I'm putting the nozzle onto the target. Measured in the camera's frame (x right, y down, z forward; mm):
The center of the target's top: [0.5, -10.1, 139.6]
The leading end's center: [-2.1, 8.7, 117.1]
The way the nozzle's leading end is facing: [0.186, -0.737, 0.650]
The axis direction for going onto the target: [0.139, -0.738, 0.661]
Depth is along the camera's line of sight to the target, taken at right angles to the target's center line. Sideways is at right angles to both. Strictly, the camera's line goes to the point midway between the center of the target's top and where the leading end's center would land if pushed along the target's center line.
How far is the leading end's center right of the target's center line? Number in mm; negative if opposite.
0.9
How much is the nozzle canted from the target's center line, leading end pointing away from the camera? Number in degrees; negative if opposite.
-1
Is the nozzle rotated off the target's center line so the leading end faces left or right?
Right
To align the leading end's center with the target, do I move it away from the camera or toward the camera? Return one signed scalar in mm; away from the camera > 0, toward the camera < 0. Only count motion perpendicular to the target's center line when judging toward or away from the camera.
4.4
